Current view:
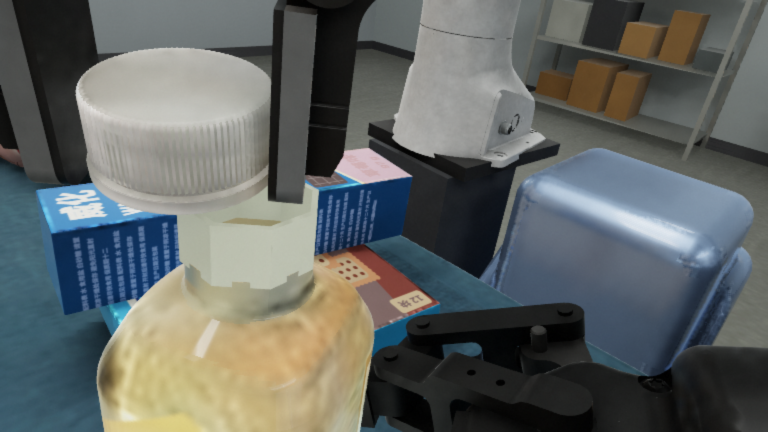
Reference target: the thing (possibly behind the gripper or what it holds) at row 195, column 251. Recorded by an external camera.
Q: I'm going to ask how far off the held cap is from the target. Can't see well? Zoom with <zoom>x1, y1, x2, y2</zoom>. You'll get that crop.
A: <zoom>0, 0, 410, 410</zoom>
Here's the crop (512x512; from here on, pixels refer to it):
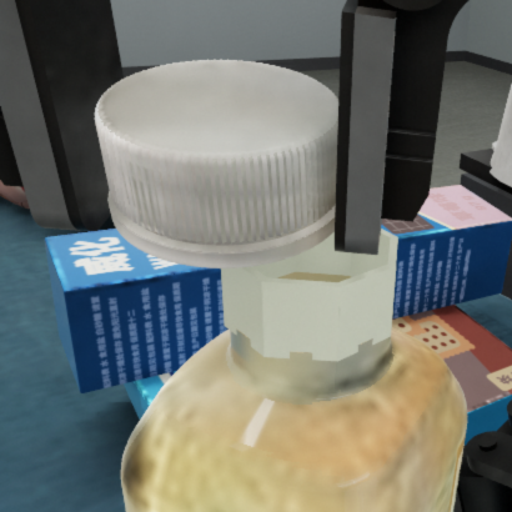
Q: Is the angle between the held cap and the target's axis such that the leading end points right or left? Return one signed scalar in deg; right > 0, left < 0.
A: 1.9
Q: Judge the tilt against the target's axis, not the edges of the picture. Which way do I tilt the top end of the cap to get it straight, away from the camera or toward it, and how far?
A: Away from the camera, 10.0 degrees
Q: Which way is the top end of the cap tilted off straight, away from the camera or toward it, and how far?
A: Toward the camera, 10.0 degrees
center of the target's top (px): [313, 244]
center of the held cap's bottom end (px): [235, 201]
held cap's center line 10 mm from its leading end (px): [230, 148]
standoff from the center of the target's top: 7.4 mm
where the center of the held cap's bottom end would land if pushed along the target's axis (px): [237, 241]
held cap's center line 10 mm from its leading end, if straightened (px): [232, 143]
